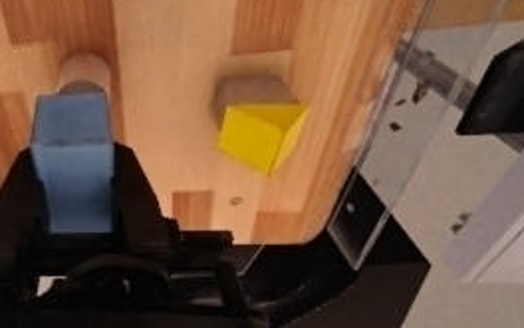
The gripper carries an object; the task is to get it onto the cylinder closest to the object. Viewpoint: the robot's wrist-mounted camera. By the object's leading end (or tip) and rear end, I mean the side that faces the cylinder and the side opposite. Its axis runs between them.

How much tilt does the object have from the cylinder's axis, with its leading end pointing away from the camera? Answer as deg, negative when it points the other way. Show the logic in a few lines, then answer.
Leading end at (76, 147)
20 mm back along its center line: (76, 182)
If it were straight, that would be at (73, 181)
The difference has a component of 1.1 px away from the camera
At about 1.72 px/mm, that's 1.1 / 1.72 = 0.6 mm
Its rear end leans asin(0.6 / 20) = 2° that way, so its leading end points toward the camera
Answer: -2

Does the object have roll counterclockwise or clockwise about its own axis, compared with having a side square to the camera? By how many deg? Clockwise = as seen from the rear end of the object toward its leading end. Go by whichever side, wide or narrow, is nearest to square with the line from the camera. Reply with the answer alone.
counterclockwise, 4°

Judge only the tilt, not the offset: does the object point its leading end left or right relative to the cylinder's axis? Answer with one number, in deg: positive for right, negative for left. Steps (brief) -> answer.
Leading end at (76, 147)
20 mm back along its center line: (76, 182)
If it were straight, that would be at (73, 181)
The difference has a component of 4.1 px right
At about 2.52 px/mm, that's 4.1 / 2.52 = 1.6 mm
Its rear end leans asin(1.6 / 20) = 5° that way, so its leading end points left
Answer: -5
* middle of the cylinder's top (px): (82, 103)
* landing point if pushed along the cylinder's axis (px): (82, 103)
